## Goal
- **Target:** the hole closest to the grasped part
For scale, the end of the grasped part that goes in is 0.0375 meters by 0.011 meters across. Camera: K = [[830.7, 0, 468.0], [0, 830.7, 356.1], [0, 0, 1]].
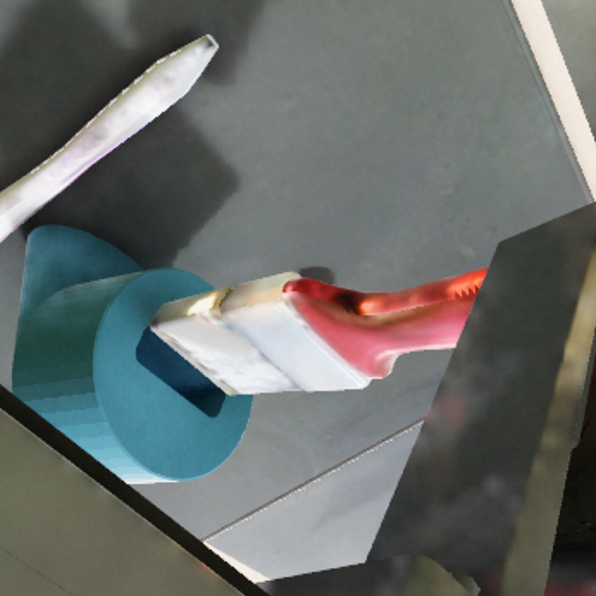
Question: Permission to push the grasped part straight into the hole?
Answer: No. Tilt the grasped part's tail end 19 deg farther from the camera, pivoting on its leading end. Twist it 8 deg counterclockwise, as seen from its tail end. Shift the grasped part 7 mm down in the image. Then slide it straight in.
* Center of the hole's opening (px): (183, 373)
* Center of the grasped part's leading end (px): (196, 350)
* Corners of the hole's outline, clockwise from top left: (148, 320), (229, 387), (216, 422), (131, 357)
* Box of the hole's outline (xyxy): [131, 320, 229, 422]
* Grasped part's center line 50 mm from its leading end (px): (280, 337)
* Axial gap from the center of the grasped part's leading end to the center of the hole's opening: 7 mm
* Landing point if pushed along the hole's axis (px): (179, 353)
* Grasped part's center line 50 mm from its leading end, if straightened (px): (322, 332)
